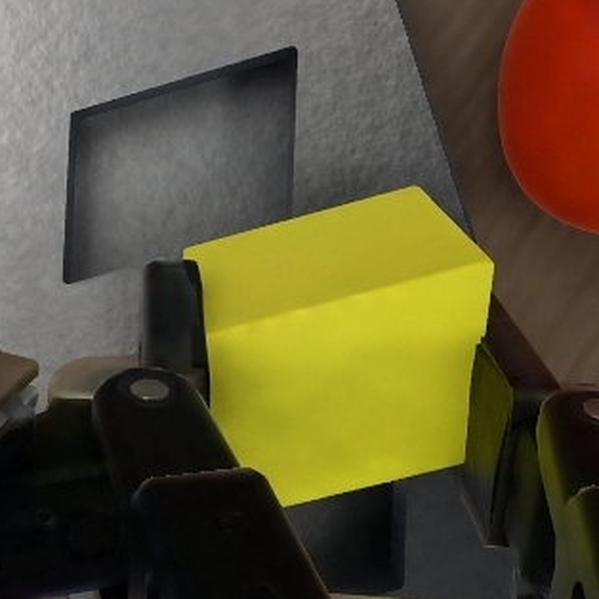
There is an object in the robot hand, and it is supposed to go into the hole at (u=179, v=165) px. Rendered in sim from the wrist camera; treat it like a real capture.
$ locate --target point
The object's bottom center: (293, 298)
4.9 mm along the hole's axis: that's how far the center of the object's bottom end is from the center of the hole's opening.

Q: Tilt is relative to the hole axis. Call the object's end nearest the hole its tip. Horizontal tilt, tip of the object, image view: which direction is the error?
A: Left

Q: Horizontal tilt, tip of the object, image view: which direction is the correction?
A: Right

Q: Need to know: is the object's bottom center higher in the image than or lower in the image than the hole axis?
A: lower

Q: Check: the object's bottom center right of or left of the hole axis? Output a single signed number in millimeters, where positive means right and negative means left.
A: 19
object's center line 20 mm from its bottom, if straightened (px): (304, 304)
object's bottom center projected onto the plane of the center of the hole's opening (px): (290, 296)

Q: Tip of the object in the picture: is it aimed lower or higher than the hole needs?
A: higher
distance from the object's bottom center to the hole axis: 29 mm
